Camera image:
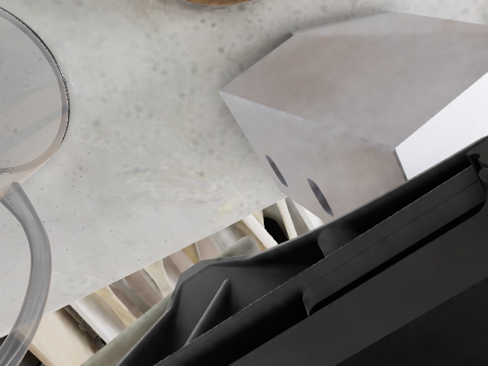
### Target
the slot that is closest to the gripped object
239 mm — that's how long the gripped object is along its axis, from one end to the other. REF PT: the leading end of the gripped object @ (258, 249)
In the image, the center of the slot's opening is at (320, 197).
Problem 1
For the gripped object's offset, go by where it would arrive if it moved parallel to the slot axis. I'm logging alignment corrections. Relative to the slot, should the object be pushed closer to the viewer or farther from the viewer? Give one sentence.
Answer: It should be pushed farther from the viewer.
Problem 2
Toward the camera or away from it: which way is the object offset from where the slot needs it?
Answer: Toward
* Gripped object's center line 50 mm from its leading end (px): (157, 327)
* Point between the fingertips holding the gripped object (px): (207, 283)
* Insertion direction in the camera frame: [0.78, -0.61, 0.14]
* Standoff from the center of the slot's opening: 35.4 mm
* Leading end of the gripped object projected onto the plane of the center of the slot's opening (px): (324, 195)
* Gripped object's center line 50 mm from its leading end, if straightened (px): (159, 330)
